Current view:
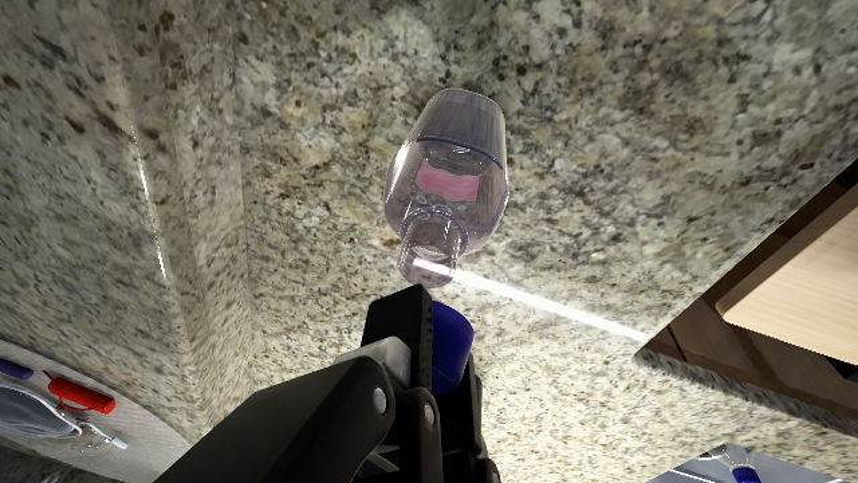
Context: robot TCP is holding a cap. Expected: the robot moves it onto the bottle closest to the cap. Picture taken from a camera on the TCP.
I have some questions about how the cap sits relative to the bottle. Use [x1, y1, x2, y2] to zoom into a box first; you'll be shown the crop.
[370, 200, 540, 370]
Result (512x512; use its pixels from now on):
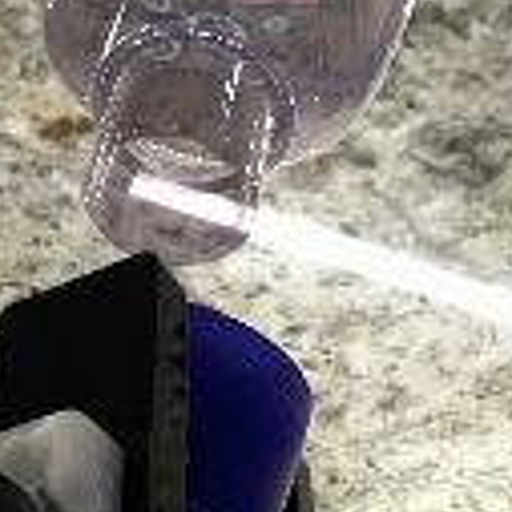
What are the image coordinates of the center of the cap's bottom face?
(193, 373)
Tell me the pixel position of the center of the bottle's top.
(169, 199)
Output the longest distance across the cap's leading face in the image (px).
248 px
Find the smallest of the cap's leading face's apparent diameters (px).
127 px
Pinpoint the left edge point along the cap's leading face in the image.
(78, 332)
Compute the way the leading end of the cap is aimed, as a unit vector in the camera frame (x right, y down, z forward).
[0.31, -0.67, 0.68]
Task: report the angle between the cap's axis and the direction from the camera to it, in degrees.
59.7 degrees
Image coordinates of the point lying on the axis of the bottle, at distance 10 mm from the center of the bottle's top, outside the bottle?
(156, 247)
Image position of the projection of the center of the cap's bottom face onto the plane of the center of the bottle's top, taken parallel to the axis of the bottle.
(219, 234)
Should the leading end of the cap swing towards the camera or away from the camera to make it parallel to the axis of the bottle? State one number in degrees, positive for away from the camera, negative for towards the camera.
9.8
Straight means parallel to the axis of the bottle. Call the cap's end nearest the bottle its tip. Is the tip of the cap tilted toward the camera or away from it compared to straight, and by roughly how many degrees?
Toward the camera, 9.8°
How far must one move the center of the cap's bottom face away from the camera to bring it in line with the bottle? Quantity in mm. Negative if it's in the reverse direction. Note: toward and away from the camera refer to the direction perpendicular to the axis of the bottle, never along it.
-4.4
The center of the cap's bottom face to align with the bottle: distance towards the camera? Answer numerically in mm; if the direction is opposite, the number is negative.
4.4
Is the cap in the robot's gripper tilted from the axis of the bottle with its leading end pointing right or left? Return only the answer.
Right
